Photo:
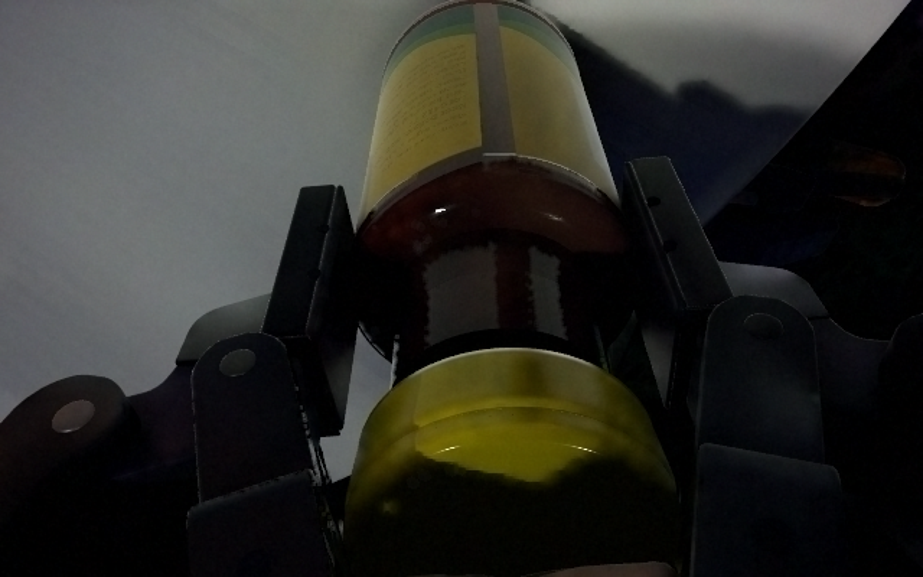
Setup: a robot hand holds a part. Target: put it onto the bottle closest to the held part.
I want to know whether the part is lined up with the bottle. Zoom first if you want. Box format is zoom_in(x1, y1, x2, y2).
zoom_in(230, 137, 670, 577)
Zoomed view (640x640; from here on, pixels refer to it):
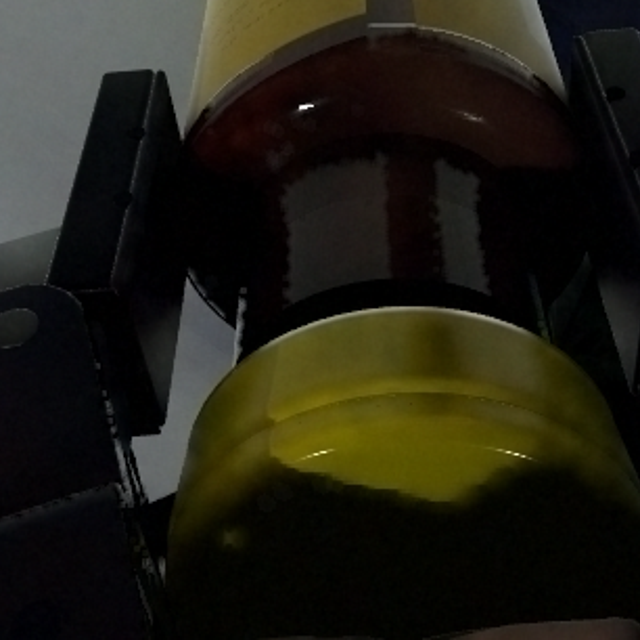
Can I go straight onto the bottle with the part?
Not yet. Swing the part's tail end 7 degrees to the far side, pivoting on its leading end. Then push it straight on.
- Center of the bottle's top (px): (393, 394)
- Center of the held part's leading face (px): (401, 475)
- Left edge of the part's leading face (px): (188, 488)
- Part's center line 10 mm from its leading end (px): (408, 567)
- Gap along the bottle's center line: 10.0 mm
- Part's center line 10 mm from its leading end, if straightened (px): (408, 576)
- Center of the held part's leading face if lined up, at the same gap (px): (399, 480)
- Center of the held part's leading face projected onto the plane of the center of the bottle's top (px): (395, 389)
